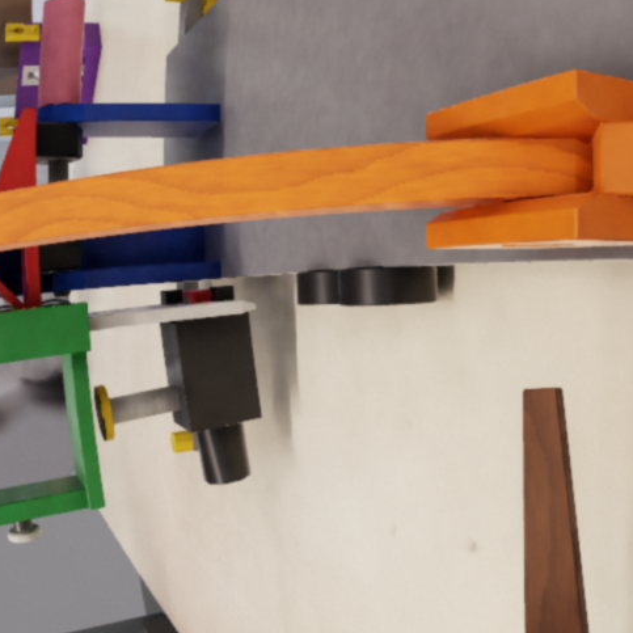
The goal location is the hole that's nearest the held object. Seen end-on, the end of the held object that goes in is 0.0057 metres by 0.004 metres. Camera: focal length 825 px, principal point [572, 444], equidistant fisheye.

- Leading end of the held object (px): [542, 388]
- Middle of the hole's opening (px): [537, 244]
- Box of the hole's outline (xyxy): [504, 242, 570, 246]
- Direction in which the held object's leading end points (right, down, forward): [-0.05, -1.00, -0.04]
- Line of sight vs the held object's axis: 89°
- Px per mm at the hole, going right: 7.3
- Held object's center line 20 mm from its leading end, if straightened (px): [547, 525]
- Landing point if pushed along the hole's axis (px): [538, 244]
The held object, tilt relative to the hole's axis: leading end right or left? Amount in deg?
1° left
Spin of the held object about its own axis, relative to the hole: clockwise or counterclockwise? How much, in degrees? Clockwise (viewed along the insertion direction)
15° counterclockwise
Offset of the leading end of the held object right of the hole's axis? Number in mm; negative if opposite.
0.2
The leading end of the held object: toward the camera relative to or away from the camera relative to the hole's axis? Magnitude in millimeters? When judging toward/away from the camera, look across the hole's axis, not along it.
Hard to tell from this view: probably between 17.0 mm toward and 7.0 mm away. I'd look again from closer, or from another side.
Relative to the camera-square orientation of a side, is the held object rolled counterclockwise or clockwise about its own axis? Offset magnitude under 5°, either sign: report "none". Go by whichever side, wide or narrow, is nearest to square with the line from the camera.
Counterclockwise
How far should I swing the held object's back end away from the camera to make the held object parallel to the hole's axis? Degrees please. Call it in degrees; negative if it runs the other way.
10
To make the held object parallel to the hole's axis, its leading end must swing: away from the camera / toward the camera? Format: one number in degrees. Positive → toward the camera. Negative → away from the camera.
10
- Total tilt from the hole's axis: 10°
